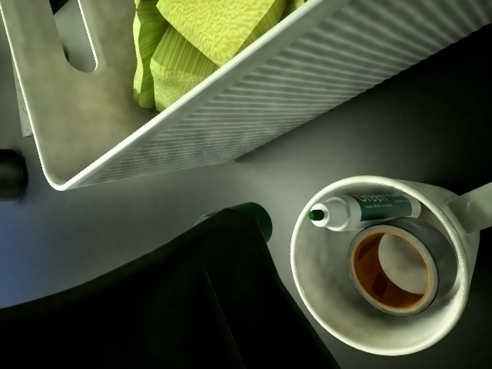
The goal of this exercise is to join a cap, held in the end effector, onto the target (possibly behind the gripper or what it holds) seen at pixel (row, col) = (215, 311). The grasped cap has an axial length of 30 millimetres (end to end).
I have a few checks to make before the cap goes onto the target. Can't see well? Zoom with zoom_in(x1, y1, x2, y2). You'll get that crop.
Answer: zoom_in(220, 160, 360, 300)
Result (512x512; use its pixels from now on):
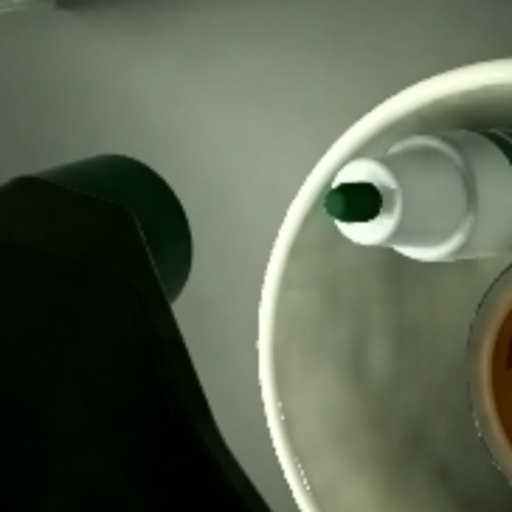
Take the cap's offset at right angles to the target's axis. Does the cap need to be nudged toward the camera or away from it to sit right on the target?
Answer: Away from it
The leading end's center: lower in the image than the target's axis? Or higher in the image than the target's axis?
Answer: Higher
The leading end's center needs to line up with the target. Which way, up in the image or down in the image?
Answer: Down
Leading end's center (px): (124, 234)
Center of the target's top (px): (334, 205)
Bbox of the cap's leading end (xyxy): [56, 152, 196, 316]
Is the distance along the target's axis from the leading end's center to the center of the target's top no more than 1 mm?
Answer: No
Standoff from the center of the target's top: 42.7 mm
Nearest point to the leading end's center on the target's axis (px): (124, 258)
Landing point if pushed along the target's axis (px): (334, 185)
